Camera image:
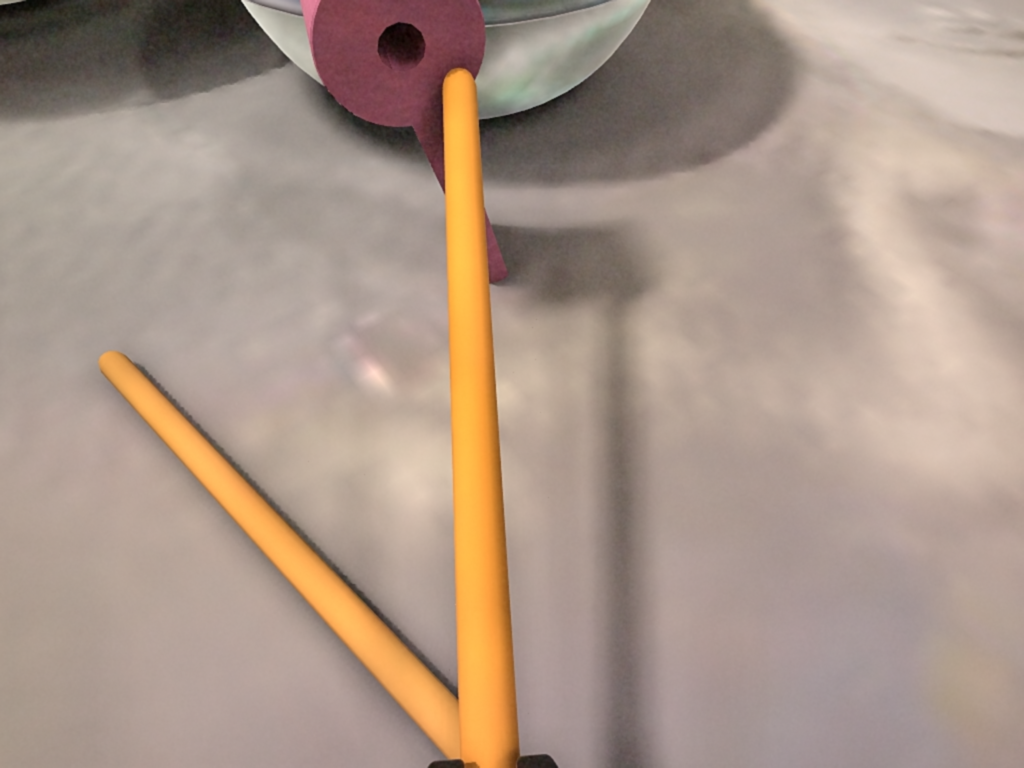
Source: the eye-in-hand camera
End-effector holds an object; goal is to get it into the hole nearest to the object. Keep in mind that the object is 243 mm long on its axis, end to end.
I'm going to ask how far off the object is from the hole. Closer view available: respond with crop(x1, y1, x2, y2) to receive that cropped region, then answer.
crop(350, 0, 560, 210)
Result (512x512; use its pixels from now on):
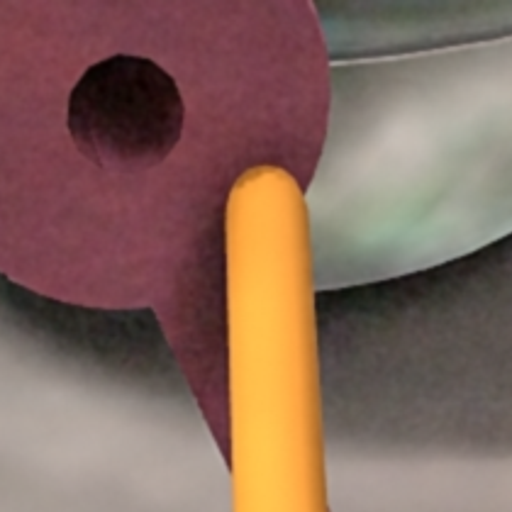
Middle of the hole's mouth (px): x=126, y=116
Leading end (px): x=266, y=192
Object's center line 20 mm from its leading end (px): x=274, y=387
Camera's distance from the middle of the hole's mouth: 13.7 cm
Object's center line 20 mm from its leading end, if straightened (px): x=330, y=332
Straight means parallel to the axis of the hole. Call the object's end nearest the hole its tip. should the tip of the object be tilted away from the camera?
yes
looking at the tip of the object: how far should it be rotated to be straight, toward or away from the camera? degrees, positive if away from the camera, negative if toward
+9°
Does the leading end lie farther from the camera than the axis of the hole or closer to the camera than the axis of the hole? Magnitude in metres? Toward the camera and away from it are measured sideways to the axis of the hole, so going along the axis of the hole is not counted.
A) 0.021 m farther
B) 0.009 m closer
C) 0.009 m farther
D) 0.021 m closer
C
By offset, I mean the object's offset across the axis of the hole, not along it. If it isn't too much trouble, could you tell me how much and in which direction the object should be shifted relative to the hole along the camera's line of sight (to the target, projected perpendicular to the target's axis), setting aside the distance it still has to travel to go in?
9 mm toward the camera
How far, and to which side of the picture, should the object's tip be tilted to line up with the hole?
15° to the left
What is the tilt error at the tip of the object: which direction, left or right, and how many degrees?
Right, 15°
